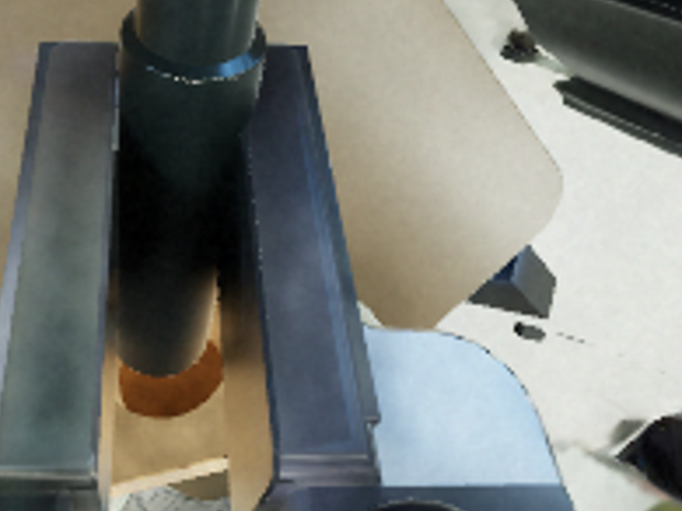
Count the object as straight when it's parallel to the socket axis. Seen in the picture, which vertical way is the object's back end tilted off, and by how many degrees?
Up, 20°
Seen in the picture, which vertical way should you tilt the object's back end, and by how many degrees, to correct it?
Down, 20°
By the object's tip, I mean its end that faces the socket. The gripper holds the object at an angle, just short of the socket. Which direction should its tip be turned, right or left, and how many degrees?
Right, 6 degrees
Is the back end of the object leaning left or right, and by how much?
Right, 6°
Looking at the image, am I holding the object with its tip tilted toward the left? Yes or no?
Yes
